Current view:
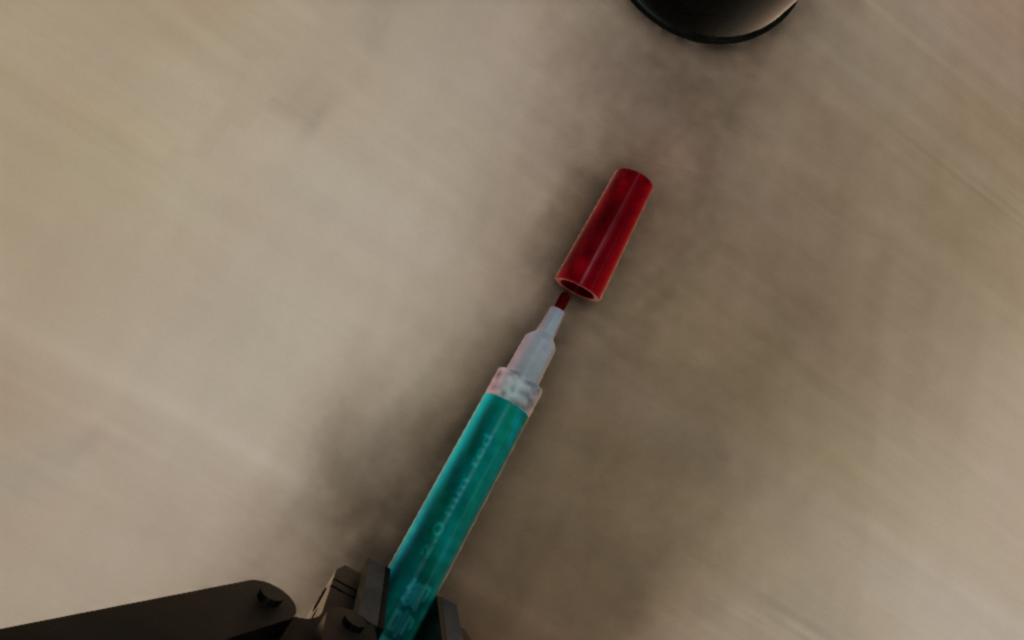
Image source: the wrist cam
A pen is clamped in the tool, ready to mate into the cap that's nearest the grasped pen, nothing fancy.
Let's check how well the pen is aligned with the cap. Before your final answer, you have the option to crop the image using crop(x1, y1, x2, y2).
crop(500, 250, 640, 390)
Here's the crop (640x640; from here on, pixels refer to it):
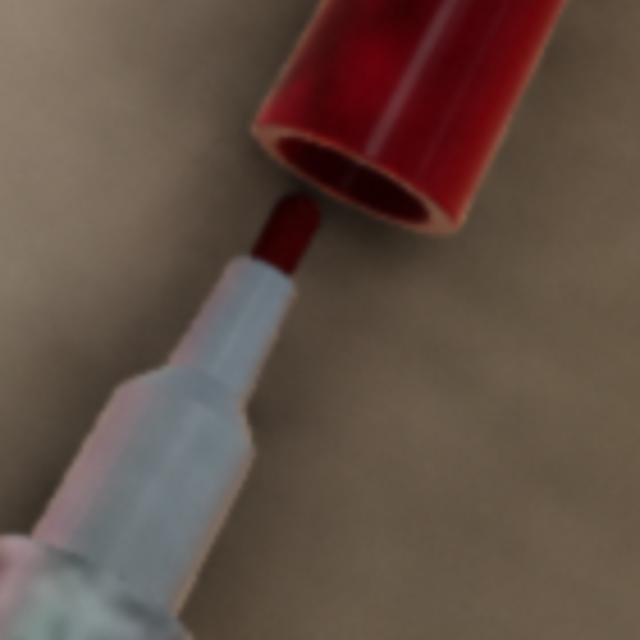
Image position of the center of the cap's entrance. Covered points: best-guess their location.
[352, 180]
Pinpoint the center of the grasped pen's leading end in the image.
[306, 198]
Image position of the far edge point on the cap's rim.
[344, 196]
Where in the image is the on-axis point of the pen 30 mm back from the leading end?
[121, 542]
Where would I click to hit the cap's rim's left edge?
[276, 141]
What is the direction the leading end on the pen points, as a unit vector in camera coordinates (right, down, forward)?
[0.46, -0.82, 0.33]
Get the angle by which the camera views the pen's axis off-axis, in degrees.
66 degrees
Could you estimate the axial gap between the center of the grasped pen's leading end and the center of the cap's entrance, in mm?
2 mm
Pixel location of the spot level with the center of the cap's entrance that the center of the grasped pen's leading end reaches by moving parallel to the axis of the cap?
[319, 174]
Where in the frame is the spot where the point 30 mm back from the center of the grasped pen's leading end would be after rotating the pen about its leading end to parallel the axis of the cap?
[117, 557]
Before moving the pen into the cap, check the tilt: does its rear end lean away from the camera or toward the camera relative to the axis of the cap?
Toward
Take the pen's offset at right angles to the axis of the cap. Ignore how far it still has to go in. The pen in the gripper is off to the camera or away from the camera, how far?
Away from the camera, 4 mm.
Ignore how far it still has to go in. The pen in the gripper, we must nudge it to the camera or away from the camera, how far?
To the camera, 4 mm.
